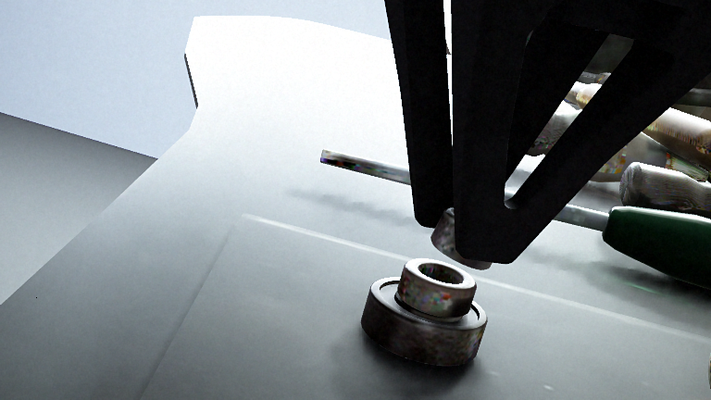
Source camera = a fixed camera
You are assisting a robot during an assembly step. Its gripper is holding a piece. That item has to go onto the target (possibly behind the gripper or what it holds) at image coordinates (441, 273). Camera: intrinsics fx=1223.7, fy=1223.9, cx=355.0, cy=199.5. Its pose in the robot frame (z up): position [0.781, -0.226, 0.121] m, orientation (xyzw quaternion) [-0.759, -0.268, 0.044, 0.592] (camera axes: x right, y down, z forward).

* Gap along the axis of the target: 9.4 mm
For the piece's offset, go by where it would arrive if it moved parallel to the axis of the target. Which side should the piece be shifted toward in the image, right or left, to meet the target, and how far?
Left, 2.8 mm
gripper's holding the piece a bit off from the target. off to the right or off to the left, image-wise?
to the right
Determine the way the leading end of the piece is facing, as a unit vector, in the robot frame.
[-0.14, -0.14, -0.98]
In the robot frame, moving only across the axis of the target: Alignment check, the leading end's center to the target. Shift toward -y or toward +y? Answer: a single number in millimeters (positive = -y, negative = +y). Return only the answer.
-9.0
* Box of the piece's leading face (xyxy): [429, 238, 488, 271]
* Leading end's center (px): [458, 255]
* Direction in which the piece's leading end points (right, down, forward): [-0.43, 0.88, 0.22]
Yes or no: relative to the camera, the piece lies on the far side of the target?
No
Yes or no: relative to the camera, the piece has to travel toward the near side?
No
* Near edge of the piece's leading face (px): [457, 262]
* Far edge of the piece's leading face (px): [460, 247]
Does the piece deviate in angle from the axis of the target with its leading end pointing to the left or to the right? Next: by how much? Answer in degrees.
10° left
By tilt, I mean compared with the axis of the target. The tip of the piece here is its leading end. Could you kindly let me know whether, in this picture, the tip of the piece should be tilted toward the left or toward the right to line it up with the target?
The tip should be tilted toward the right.
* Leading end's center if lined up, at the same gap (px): [451, 239]
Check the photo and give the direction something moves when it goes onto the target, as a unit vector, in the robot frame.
[0.00, 0.00, -1.00]
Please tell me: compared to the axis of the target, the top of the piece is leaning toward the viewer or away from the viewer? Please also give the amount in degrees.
5° away
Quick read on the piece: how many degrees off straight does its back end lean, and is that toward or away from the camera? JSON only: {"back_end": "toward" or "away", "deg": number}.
{"back_end": "away", "deg": 5}
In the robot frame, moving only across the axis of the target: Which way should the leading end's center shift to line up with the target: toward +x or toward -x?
-x
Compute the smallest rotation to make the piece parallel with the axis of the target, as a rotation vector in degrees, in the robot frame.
[8, -8, 0]
